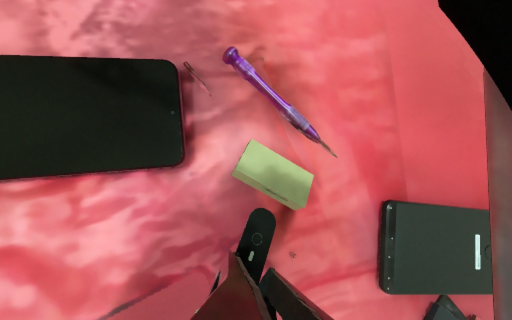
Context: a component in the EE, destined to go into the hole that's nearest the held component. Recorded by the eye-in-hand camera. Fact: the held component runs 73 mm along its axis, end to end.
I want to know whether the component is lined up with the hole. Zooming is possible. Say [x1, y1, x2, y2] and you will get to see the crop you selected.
[220, 160, 330, 270]
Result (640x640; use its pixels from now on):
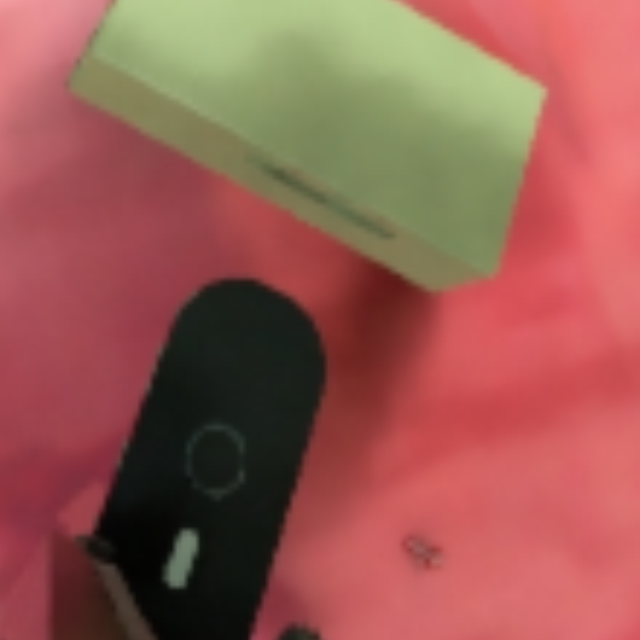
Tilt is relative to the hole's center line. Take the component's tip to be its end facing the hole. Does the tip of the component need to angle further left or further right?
Further right
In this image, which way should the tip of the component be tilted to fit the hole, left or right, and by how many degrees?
Right, 2 degrees
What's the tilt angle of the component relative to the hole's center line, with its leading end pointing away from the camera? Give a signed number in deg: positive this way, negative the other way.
-2
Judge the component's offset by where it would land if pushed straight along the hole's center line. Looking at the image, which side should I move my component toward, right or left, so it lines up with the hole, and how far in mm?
Right, 1.5 mm
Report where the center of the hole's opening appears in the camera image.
(320, 198)
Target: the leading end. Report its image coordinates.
(271, 287)
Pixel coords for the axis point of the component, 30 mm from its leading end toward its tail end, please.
(167, 596)
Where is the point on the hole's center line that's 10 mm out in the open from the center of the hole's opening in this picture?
(289, 282)
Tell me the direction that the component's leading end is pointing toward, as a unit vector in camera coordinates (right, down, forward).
[0.34, -0.81, 0.48]
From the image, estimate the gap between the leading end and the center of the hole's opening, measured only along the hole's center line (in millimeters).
10.9 mm
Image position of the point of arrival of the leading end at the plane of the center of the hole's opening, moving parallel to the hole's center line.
(305, 197)
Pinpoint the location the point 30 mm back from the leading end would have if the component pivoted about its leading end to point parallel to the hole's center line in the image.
(154, 590)
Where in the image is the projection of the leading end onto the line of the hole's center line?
(286, 289)
